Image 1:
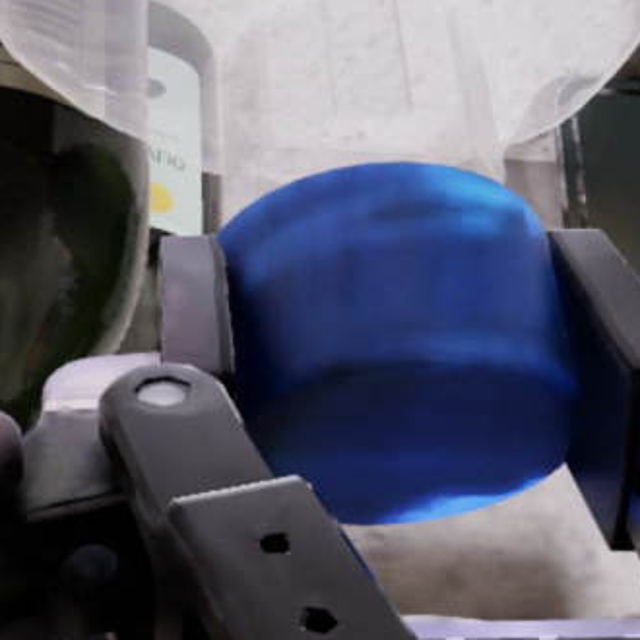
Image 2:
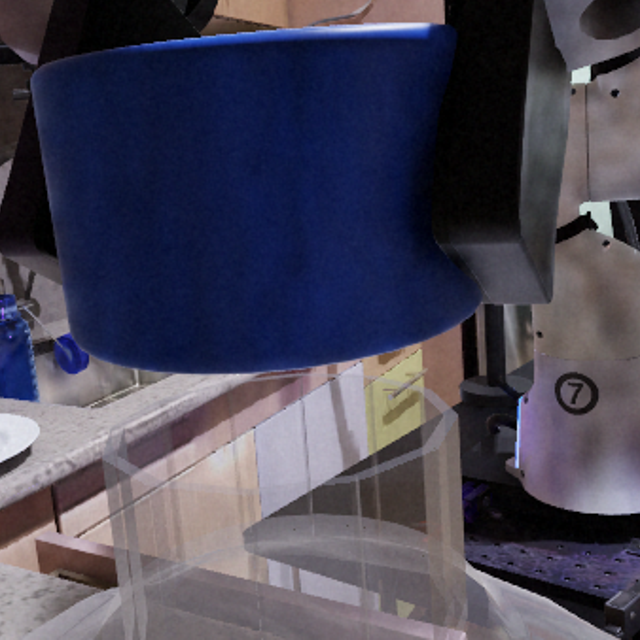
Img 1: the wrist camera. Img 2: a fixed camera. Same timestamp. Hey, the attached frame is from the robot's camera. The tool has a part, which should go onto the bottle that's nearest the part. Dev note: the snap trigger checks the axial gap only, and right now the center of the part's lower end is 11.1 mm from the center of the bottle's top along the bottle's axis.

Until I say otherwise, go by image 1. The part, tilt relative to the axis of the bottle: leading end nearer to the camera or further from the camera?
nearer
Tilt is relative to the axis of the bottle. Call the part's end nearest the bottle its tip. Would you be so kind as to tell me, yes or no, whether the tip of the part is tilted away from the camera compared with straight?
No
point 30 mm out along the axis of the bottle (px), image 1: (387, 403)
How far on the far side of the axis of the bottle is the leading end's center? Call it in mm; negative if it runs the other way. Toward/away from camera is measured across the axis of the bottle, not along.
-2
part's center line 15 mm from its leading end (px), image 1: (384, 368)
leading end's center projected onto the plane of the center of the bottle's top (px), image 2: (287, 413)
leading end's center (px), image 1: (371, 262)
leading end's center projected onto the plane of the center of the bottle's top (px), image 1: (363, 193)
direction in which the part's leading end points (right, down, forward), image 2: [0.09, 0.97, 0.23]
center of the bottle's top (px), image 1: (363, 205)
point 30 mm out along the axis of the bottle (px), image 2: (254, 128)
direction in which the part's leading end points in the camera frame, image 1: [-0.03, -0.84, 0.54]
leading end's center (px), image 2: (278, 311)
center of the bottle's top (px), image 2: (279, 421)
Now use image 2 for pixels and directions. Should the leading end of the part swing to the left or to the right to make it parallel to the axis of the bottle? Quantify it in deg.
0.9 deg left
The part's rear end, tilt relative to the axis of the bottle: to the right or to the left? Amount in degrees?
0.9 deg left
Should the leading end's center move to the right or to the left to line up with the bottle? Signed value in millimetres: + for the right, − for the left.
-1
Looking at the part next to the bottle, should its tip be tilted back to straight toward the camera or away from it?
Its tip should be tilted back toward the camera.
